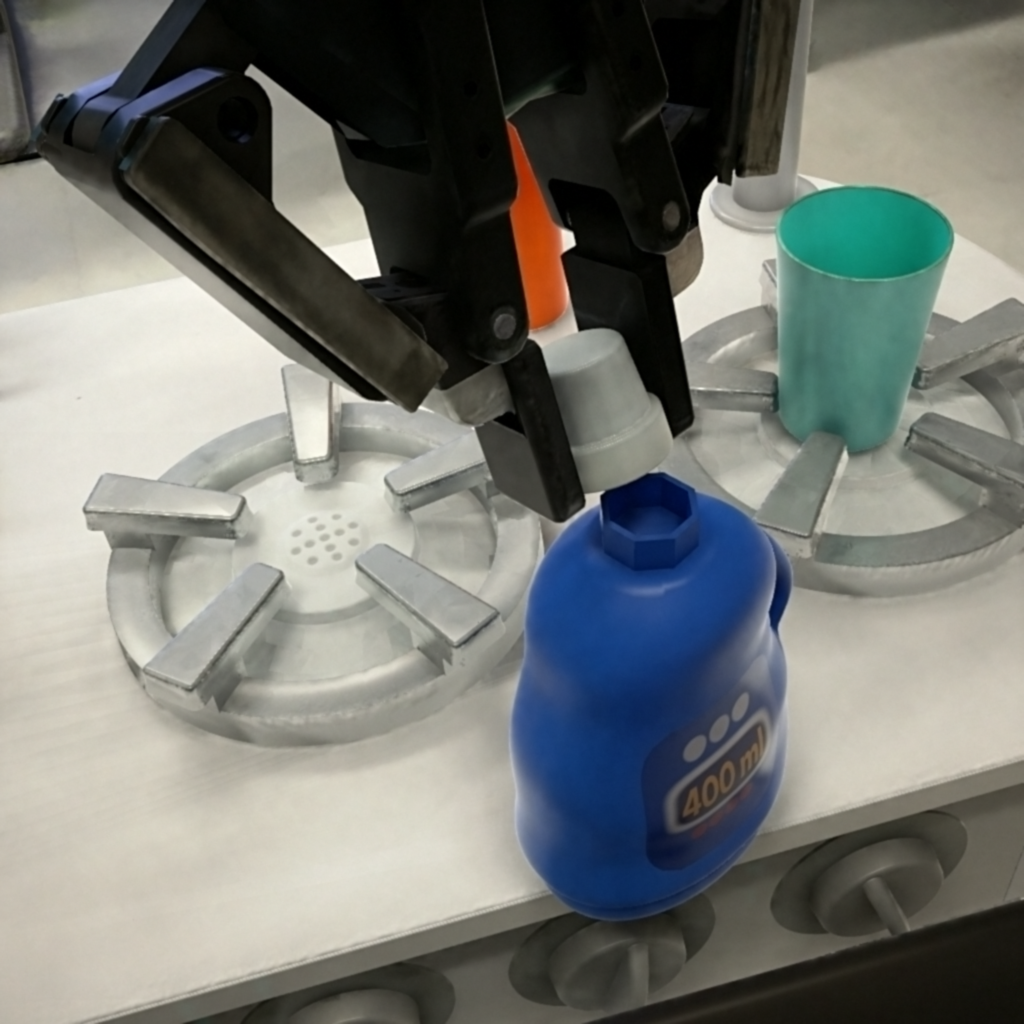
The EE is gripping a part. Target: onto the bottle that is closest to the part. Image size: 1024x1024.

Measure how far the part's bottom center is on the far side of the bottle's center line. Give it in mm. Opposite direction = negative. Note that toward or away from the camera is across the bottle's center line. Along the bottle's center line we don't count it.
4.4
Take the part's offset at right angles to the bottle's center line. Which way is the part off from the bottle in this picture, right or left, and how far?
Left, 7.3 mm
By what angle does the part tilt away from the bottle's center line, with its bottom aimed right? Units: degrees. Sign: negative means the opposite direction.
16
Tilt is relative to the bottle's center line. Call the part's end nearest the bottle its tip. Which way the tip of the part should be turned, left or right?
It should be turned to the left.
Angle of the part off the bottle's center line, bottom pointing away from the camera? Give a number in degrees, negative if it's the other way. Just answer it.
-17
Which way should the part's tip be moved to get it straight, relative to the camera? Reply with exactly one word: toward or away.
away
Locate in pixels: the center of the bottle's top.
(649,505)
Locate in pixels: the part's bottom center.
(610,461)
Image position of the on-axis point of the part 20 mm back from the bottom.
(578,367)
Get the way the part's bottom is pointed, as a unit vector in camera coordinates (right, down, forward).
[0.33, 0.84, 0.42]
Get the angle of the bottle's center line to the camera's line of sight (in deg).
45°
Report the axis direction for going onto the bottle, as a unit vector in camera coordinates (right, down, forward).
[0.07, 0.71, 0.70]
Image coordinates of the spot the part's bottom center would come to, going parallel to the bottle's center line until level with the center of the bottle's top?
(611,490)
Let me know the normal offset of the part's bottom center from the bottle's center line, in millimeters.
8.5 mm
